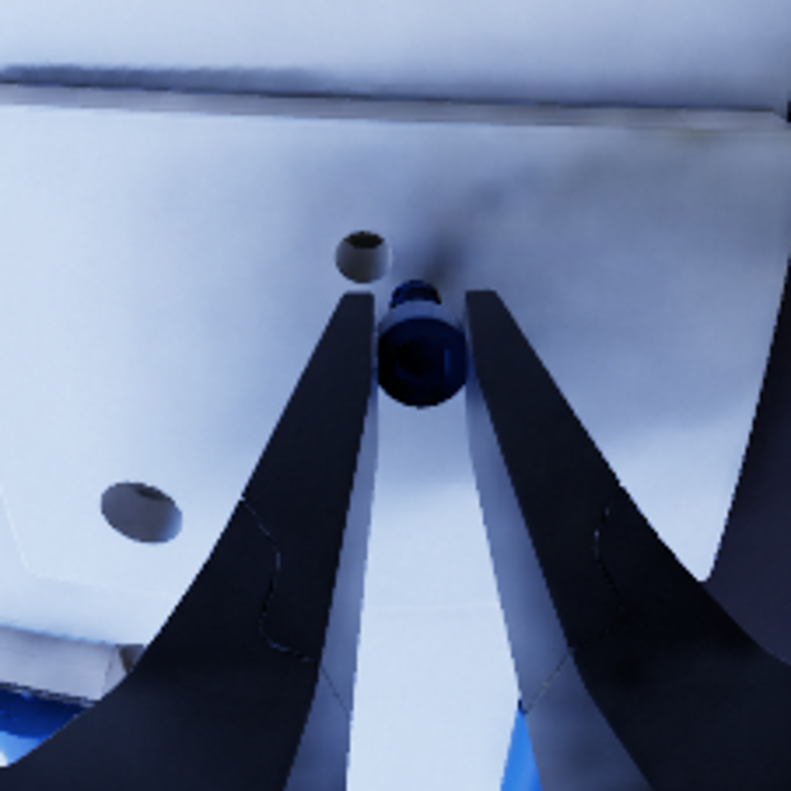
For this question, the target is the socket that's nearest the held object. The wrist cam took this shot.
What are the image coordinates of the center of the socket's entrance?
[363, 258]

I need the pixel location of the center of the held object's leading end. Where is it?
[415, 303]

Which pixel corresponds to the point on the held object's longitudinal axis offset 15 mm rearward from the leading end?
[418, 331]

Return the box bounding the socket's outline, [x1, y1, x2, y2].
[335, 232, 391, 283]

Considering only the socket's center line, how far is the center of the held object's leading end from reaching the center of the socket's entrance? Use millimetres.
3.5 mm

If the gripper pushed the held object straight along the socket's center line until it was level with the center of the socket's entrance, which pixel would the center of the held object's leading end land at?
[414, 293]

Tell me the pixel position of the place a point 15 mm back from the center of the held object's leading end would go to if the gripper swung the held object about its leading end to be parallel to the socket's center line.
[419, 351]

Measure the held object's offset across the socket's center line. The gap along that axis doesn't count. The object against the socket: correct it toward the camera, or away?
toward the camera

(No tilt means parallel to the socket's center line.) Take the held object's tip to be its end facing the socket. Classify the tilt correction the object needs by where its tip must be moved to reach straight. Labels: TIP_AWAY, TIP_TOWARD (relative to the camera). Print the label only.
TIP_TOWARD

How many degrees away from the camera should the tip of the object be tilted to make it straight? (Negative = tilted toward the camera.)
-12°

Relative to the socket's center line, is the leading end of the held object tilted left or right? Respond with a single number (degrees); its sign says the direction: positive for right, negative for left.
1
